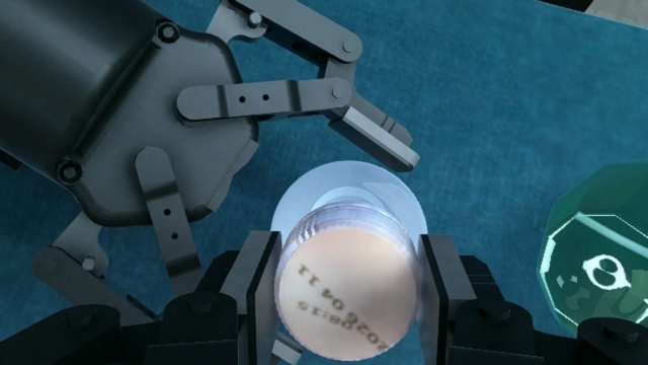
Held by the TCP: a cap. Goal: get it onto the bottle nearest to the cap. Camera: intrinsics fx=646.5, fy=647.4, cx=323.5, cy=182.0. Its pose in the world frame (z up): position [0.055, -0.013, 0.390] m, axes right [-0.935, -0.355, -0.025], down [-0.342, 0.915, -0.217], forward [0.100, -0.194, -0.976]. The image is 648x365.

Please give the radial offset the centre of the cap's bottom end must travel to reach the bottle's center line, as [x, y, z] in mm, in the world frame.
[5.1, -14.9, 0.0]
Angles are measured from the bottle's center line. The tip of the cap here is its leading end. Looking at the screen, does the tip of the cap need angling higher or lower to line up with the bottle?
Lower
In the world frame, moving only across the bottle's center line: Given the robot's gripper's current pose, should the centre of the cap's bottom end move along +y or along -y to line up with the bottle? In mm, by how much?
15 mm -y
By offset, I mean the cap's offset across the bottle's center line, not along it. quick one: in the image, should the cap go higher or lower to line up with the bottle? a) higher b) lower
a
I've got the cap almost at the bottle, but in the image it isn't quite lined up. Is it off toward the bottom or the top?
bottom
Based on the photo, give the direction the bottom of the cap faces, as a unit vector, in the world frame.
[0.11, -0.36, -0.93]
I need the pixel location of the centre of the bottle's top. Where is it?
(348, 226)
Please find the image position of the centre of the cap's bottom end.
(348, 268)
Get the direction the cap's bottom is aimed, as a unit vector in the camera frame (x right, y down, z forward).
[0.05, -0.16, 0.99]
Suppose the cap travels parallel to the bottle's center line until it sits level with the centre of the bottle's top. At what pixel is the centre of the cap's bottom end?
(347, 279)
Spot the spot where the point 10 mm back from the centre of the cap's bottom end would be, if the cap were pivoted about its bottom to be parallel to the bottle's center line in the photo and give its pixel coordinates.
(349, 264)
